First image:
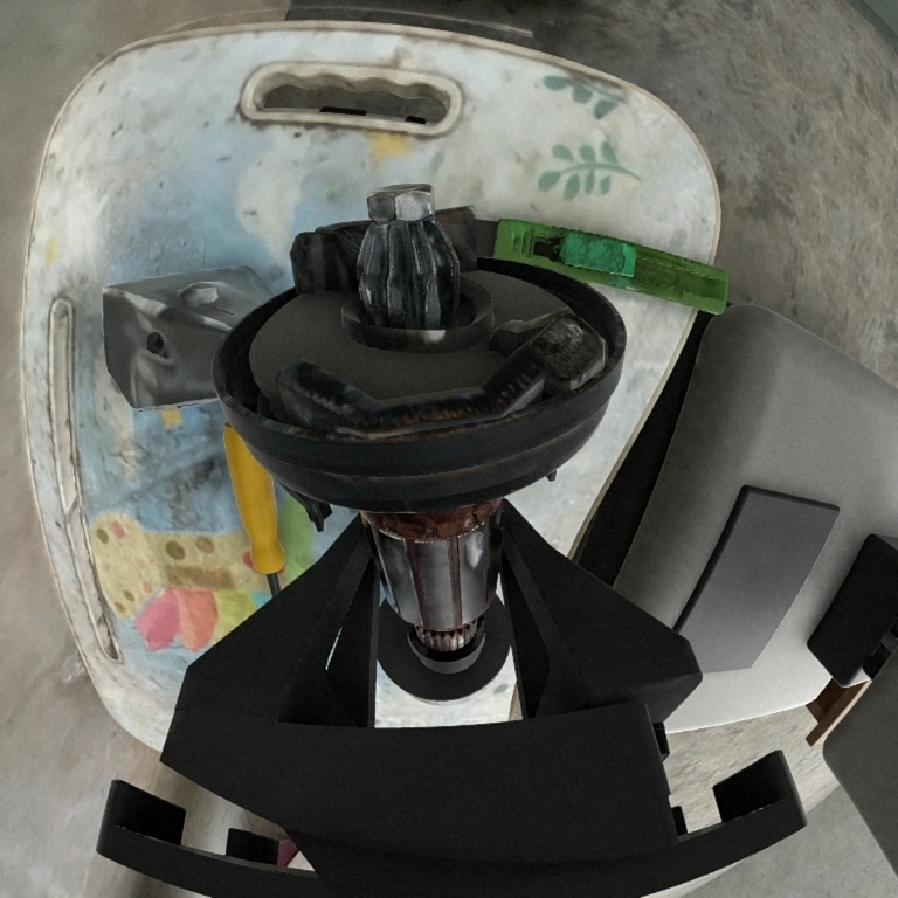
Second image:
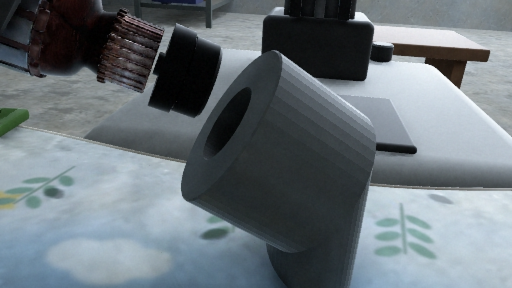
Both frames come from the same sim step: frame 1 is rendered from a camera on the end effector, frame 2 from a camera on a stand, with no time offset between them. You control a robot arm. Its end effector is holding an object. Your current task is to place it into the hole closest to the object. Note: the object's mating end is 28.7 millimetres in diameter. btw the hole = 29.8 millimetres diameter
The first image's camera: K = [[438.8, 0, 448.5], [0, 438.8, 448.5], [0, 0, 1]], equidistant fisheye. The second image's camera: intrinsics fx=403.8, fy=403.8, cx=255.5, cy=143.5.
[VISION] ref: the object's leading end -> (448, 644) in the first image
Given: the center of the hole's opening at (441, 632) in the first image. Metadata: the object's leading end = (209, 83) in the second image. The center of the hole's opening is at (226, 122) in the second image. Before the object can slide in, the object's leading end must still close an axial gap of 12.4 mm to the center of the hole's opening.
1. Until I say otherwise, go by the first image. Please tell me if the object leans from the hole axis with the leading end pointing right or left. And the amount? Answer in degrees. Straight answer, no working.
Right, 1°
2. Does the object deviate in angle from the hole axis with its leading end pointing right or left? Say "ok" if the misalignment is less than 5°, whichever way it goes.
ok
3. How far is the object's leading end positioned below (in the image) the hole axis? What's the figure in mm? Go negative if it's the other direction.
+7.8
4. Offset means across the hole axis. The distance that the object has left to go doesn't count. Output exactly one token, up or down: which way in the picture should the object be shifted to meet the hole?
up
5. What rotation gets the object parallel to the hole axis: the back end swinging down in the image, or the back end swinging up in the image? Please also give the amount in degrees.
Down, 12°
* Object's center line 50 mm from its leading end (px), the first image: (440, 581)
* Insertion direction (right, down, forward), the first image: [0.02, 0.60, 0.80]
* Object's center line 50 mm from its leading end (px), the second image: (57, 25)
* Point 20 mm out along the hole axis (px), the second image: (177, 92)
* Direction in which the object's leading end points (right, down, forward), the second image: [0.90, 0.32, 0.29]
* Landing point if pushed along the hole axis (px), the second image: (238, 102)
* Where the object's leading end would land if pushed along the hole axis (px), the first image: (449, 649)
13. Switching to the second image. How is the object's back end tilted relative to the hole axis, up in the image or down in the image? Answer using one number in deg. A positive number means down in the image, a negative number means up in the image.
+12
